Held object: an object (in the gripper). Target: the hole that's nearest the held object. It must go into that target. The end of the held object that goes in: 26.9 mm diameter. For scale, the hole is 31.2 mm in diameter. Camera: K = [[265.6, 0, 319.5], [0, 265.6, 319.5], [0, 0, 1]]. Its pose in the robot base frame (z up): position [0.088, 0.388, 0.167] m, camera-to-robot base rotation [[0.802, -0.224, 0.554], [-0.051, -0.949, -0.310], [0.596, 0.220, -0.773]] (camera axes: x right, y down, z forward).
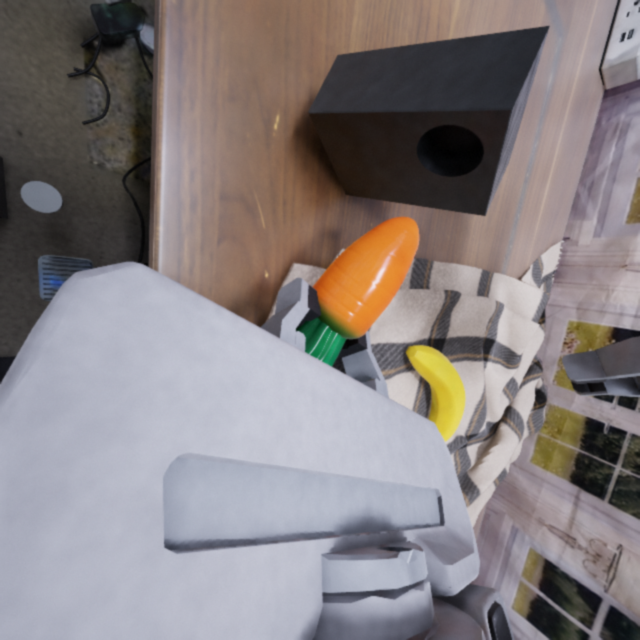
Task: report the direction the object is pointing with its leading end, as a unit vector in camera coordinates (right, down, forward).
[0.63, -0.77, -0.12]
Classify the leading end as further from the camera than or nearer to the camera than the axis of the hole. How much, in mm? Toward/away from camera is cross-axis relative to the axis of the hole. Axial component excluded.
14.7 mm further
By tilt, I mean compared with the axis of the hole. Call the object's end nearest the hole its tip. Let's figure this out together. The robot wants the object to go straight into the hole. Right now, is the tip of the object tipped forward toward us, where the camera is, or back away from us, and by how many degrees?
Forward toward us, 9 degrees.
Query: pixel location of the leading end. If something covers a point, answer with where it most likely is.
(412, 220)
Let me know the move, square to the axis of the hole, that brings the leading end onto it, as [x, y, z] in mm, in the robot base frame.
[-7.9, 5.7, 11.2]
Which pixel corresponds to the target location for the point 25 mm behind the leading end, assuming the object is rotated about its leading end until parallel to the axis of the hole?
(393, 261)
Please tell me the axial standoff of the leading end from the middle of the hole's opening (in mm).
29.7
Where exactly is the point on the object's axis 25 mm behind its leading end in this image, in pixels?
(381, 257)
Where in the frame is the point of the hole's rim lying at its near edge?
(461, 125)
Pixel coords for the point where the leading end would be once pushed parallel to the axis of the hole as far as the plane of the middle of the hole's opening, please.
(434, 172)
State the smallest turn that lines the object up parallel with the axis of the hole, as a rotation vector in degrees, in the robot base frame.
[-14, 10, 4]
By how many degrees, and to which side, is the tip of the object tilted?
15° to the right
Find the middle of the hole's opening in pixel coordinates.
(448, 153)
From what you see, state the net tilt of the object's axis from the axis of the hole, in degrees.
18
